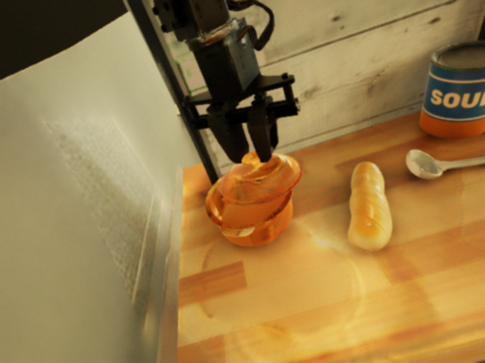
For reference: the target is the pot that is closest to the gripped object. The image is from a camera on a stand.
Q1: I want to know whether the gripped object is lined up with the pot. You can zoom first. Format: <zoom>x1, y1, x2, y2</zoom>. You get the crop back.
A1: <zoom>120, 100, 330, 310</zoom>
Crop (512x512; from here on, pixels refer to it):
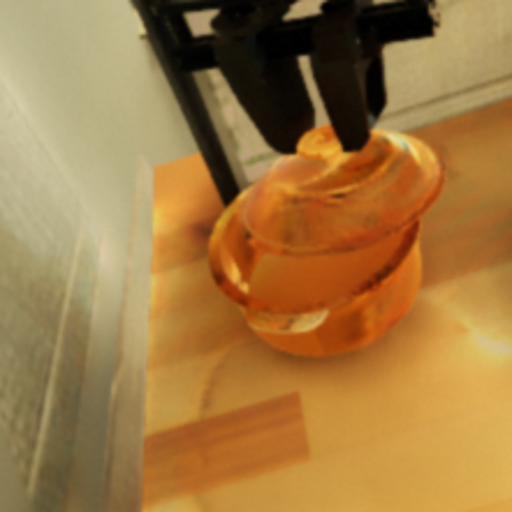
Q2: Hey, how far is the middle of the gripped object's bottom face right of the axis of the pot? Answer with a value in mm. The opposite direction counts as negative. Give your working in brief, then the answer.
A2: Lower end at (339, 189), pot at (311, 226)
Gap along the axis ≈ 13.4 mm
Pushed straight on, it lands at (347, 213)
Its miss has a component of 38.1 px right
Scale that way ≈ 2.44 px/mm
Offset = 38.1 / 2.44 = 15.6 mm
So: 15.6
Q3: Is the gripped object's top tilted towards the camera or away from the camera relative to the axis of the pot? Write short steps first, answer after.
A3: Lower end at (339, 189)
20 mm back along its center line: (325, 147)
If it were straight, that would be at (327, 151)
The difference has a component of 4.7 px away from the camera
At about 1.56 px/mm, that's 4.7 / 1.56 = 3.0 mm
Its top leans asin(3.0 / 20) = 9° that way, so its lower end points towards the camera
So: away
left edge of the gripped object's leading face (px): (239, 224)
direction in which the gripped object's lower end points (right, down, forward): [0.30, 0.81, 0.51]
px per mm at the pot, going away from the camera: 1.6
